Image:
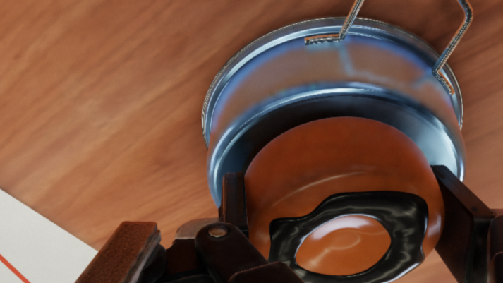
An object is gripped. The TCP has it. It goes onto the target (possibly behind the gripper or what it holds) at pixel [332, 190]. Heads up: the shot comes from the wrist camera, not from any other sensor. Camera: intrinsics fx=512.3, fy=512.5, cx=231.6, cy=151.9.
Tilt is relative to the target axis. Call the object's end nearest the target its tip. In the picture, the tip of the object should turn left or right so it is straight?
right

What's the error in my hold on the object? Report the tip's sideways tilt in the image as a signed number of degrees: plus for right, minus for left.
-6°

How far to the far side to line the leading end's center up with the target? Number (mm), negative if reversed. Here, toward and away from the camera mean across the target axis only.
+9.8

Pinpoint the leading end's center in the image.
(331, 184)

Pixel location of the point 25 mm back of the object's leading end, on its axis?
(345, 246)

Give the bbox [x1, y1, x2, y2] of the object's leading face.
[242, 113, 423, 240]

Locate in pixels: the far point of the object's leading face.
(336, 239)

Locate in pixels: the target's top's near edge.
(324, 90)

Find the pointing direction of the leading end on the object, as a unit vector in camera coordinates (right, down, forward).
[-0.01, -0.67, 0.74]

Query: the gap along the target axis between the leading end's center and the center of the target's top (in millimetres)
6.5 mm

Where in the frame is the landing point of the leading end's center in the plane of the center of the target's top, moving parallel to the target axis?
(330, 170)
